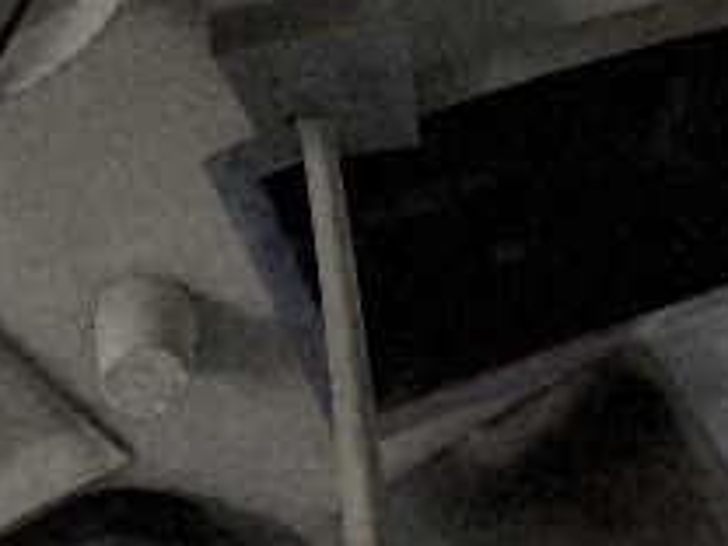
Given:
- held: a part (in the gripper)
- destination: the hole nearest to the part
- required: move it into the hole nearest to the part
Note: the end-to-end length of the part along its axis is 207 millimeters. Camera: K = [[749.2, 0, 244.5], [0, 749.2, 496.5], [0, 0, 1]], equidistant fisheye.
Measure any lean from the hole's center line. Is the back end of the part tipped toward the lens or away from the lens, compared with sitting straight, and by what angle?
Toward the lens, 20°

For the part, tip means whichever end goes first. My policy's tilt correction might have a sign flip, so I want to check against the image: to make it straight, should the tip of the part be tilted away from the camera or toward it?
The tip should be tilted toward the camera.

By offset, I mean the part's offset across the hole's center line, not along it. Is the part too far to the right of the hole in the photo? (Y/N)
Y
